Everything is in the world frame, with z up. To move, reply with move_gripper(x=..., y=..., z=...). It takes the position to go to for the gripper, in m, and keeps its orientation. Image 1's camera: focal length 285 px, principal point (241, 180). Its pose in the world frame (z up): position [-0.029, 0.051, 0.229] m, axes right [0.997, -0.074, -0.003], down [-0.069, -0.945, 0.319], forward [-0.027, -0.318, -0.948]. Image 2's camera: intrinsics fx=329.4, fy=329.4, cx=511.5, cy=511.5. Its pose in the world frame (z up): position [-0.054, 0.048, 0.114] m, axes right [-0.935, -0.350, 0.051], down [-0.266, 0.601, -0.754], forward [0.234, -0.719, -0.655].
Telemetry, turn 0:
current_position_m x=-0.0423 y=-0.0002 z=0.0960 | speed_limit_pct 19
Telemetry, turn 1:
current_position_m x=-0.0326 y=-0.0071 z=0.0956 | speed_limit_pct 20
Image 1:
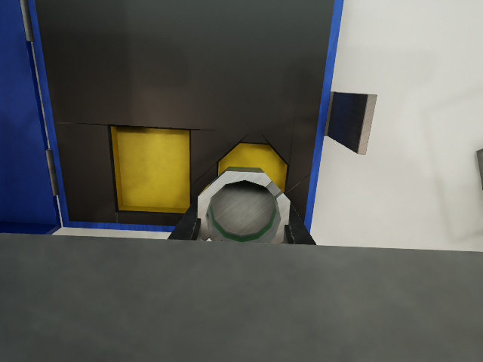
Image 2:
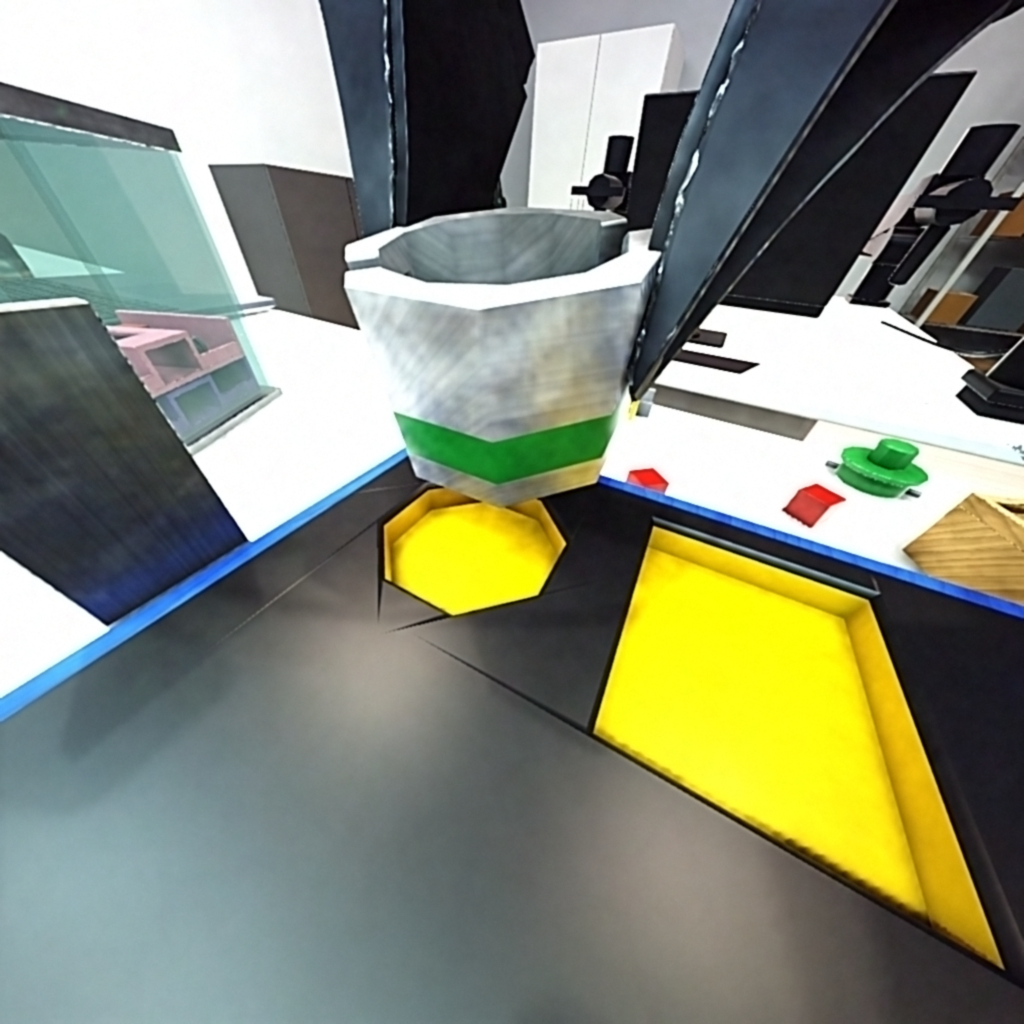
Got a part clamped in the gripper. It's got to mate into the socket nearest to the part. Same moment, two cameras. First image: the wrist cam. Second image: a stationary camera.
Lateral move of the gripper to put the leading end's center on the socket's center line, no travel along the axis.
move_gripper(x=-0.0263, y=-0.0011, z=0.0956)
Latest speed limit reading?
20%
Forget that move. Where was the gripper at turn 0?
x=-0.0423 y=-0.0002 z=0.0960
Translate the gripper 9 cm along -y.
move_gripper(x=-0.0326, y=-0.0971, z=0.0956)
